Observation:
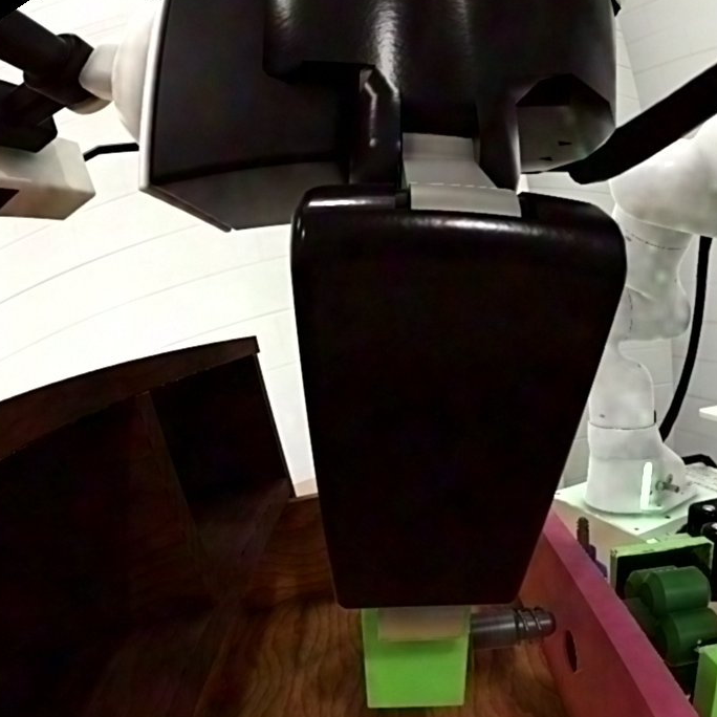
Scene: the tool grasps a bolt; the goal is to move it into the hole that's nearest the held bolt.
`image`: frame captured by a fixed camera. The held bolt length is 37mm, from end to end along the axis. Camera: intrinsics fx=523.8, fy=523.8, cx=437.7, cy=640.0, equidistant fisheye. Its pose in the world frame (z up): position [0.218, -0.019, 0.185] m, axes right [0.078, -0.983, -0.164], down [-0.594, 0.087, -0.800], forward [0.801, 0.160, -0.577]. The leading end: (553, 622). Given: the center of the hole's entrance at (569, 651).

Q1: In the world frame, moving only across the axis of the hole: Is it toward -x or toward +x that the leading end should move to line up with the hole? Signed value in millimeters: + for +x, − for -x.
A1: -0.7
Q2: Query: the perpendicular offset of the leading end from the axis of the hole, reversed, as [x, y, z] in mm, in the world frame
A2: [-0.7, 0.2, -9.9]
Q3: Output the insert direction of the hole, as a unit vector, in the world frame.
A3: [0.17, -0.99, -0.03]
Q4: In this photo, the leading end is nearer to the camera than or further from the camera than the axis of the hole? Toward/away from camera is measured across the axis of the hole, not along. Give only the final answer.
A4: Nearer
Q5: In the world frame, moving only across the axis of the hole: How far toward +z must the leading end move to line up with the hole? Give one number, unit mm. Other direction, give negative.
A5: -9.9
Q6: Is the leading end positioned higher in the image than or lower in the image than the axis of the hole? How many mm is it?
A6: Higher, 8.3 mm
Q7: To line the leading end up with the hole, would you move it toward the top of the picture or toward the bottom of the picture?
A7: Down
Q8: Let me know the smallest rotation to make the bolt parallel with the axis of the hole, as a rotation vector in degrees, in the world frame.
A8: [-3, -1, -1]
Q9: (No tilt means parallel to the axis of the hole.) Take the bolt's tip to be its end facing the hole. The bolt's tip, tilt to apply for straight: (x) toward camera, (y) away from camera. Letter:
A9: x
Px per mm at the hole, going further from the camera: 0.9
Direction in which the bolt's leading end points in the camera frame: [0.99, -0.12, 0.05]
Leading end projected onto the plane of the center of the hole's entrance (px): (569, 619)
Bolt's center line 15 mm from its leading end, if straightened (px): (498, 631)
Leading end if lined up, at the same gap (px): (554, 653)
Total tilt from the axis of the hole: 4°
